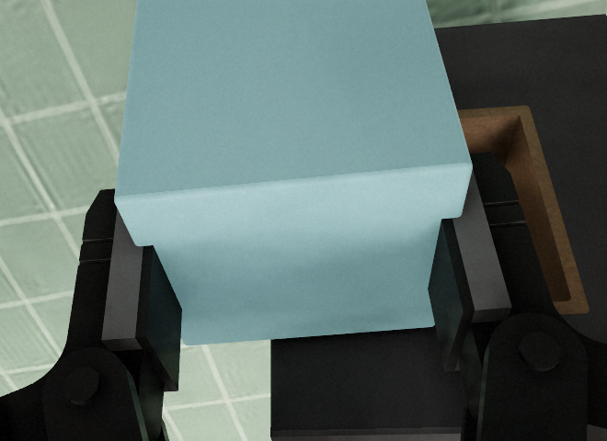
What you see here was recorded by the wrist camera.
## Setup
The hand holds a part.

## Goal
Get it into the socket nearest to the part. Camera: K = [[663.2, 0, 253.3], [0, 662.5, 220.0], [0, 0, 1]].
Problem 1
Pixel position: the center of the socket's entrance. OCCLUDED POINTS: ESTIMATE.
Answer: [426, 205]

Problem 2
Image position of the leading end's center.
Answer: [299, 233]

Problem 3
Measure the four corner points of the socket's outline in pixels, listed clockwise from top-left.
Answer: [310, 128], [519, 114], [572, 301], [318, 311]

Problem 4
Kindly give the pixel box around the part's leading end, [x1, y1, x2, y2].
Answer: [184, 137, 436, 347]

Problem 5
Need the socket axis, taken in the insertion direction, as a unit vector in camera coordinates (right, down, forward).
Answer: [0.12, 0.56, 0.82]

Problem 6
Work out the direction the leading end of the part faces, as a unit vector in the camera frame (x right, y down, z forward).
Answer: [0.12, 0.57, 0.81]

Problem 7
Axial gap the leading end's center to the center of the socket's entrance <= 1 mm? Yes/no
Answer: no

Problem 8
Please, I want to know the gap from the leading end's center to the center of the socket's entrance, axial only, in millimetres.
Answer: 5.3 mm

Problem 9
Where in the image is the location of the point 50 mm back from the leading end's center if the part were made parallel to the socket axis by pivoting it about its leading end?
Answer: [279, 66]

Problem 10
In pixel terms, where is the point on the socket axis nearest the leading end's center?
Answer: [428, 191]

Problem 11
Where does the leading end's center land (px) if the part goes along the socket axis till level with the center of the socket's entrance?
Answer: [300, 245]

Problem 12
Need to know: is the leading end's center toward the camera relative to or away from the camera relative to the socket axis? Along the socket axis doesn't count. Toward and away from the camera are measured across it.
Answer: toward

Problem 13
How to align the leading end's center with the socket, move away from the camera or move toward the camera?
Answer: away

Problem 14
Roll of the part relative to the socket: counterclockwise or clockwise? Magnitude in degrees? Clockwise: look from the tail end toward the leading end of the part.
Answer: counterclockwise, 3°

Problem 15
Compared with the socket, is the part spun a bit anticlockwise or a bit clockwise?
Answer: anticlockwise

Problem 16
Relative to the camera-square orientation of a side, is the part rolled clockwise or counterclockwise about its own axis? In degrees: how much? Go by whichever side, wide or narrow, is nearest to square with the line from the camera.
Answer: clockwise, 1°

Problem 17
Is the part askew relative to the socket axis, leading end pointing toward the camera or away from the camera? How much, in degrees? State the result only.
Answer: toward, 1°
